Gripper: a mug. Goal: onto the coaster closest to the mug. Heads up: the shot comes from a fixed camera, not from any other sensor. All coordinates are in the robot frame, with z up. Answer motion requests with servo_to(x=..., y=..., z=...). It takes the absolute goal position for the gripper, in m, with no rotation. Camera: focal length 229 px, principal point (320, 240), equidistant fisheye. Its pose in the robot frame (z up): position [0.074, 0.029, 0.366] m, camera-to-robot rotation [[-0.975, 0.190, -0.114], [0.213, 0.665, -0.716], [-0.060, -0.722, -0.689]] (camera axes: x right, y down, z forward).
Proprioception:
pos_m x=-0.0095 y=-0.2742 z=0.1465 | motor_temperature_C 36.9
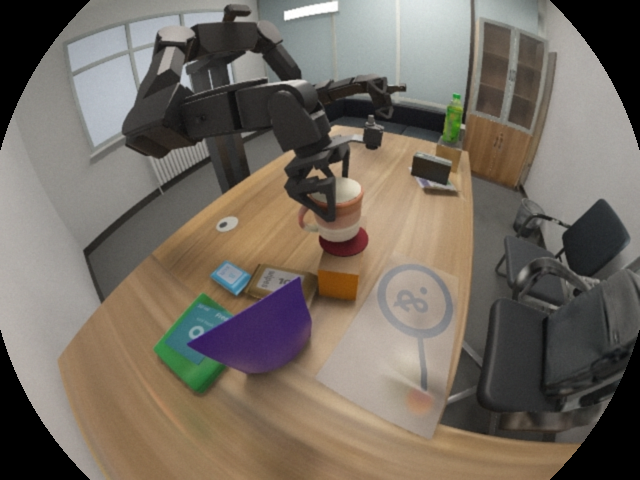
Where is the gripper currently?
x=-0.0095 y=-0.2742 z=0.1465

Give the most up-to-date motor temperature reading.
36.9 C

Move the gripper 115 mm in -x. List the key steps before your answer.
Now at x=-0.0095 y=-0.2742 z=0.1465
Move by x=-0.1150 y=0.0000 z=0.0000
x: -0.0095 - 0.1150 = -0.1245
y: -0.2742 + 0.0000 = -0.2742
z: 0.1465 + 0.0000 = 0.1465
Answer: servo_to(x=-0.1245, y=-0.2742, z=0.1465)
